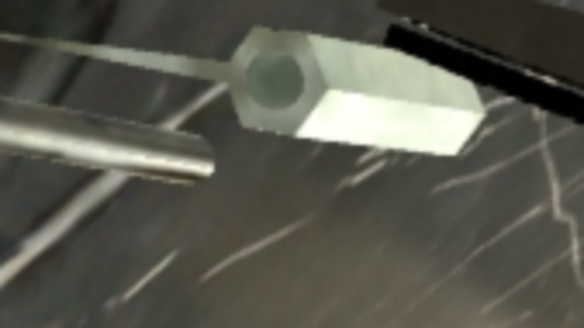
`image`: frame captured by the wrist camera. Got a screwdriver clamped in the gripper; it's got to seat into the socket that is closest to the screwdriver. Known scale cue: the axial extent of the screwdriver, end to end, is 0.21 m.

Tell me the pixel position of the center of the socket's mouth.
(274, 80)

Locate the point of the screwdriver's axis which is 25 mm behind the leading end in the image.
(58, 134)

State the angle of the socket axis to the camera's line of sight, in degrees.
28 degrees

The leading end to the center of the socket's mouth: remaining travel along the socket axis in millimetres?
11.3 mm

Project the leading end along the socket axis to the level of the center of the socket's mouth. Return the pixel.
(248, 165)

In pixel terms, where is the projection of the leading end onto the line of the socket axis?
(222, 72)

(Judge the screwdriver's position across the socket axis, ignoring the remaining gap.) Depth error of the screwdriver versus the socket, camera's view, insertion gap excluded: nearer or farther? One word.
farther

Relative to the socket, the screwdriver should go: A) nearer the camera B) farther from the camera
A

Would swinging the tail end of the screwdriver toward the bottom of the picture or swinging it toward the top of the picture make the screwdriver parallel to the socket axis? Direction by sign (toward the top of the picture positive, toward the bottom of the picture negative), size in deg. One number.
-3

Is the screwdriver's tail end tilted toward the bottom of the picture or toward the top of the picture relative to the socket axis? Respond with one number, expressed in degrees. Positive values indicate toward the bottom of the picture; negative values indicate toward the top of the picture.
-3

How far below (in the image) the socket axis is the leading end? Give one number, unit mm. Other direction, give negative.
9.7

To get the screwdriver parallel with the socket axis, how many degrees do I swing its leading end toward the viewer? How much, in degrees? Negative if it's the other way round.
-3
